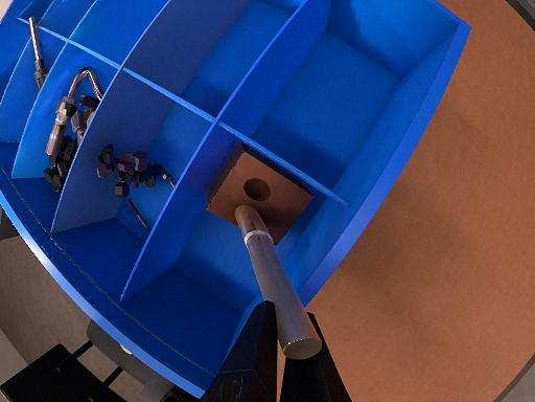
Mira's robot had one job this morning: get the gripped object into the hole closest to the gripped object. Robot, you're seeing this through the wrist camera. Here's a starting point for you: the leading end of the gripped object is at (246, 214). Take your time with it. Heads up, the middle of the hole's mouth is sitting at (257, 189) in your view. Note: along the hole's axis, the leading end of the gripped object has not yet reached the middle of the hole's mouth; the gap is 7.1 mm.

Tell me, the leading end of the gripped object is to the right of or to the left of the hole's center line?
left

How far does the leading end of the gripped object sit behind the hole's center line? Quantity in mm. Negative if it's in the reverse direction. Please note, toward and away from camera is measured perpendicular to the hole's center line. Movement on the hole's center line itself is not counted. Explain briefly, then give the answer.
Leading end at (246, 214), hole at (257, 189)
Gap along the axis ≈ 7.1 mm
Pushed straight in, it lands at (245, 210)
Its miss has a component of 16.0 px away from the viewer
Scale that way ≈ 1.1 px/mm
Offset = 16.0 / 1.1 = 14.5 mm
=> +14.5

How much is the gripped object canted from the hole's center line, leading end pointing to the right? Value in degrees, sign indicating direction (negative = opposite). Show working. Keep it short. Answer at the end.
Leading end at (246, 214)
50 mm back along its center line: (259, 245)
If it were straight, that would be at (255, 248)
The difference has a component of 4.7 px to the right
At about 1.54 px/mm, that's 4.7 / 1.54 = 3.1 mm
Its back end leans asin(3.1 / 50) = 4° that way, so its leading end points to the left
=> -4

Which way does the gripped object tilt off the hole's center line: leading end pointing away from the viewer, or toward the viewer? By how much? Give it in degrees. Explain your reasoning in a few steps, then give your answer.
Leading end at (246, 214)
50 mm back along its center line: (259, 245)
If it were straight, that would be at (255, 248)
The difference has a component of 0.8 px toward the viewer
At about 1.26 px/mm, that's 0.8 / 1.26 = 0.6 mm
Its back end leans asin(0.6 / 50) = 1° that way, so its leading end points away from the viewer
=> away, 1°

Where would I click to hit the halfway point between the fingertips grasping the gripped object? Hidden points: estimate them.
(280, 308)

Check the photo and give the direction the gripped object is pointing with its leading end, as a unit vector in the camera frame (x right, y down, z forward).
[-0.24, -0.37, 0.90]

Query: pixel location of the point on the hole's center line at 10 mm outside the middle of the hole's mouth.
(259, 194)

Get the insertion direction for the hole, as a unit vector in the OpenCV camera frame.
[-0.18, -0.40, 0.90]
